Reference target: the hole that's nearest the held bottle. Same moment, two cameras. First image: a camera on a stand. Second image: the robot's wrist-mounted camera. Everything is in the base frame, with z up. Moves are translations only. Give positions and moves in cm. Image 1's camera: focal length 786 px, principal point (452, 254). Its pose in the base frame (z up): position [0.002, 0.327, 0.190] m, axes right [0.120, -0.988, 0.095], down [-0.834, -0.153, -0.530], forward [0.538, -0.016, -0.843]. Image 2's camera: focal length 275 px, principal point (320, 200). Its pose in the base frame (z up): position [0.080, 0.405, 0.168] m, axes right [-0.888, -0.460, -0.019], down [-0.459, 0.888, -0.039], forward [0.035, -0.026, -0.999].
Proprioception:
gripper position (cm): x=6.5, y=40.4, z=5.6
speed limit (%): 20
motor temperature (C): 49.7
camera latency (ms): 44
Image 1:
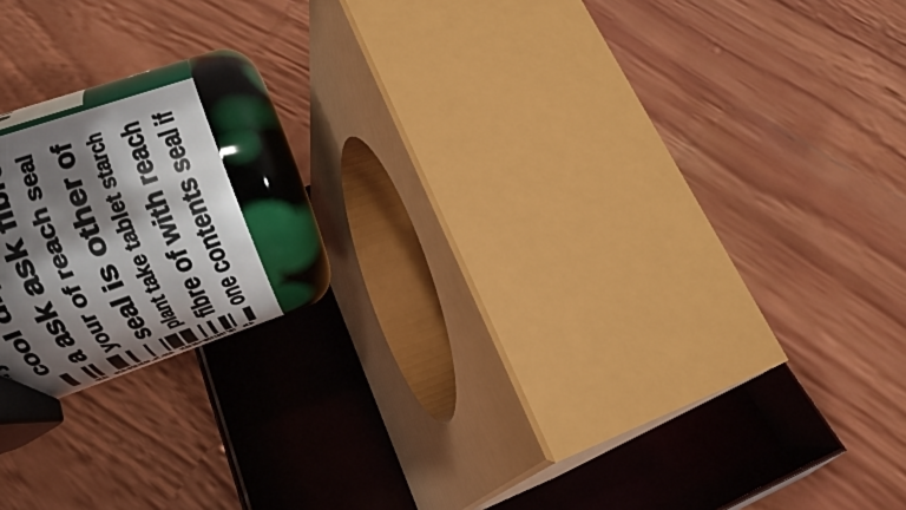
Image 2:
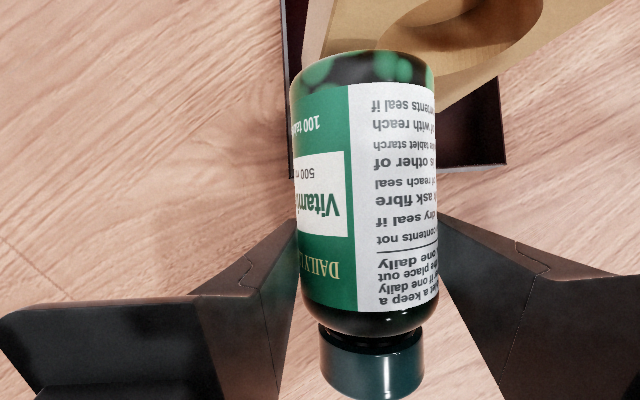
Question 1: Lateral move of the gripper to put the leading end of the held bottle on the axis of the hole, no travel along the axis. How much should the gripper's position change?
x=-2.6, y=-1.6, z=0.4
